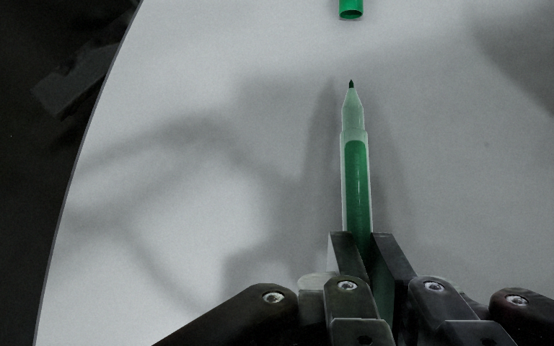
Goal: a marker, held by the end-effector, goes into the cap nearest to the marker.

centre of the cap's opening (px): (350, 14)
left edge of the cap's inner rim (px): (339, 14)
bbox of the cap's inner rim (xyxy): [340, 9, 361, 18]

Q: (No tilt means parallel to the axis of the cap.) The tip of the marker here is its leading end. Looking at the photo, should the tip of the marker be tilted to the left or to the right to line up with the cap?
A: To the right.

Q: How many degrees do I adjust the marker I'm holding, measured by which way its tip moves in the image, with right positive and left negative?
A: 2.0°

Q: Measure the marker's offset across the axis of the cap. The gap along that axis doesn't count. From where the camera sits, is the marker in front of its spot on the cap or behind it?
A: in front

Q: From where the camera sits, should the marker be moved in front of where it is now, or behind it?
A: behind
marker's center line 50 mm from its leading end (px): (356, 196)
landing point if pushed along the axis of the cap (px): (350, 7)
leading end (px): (351, 79)

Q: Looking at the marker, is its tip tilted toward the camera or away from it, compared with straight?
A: away

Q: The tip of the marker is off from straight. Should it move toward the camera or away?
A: toward
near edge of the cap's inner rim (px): (350, 9)
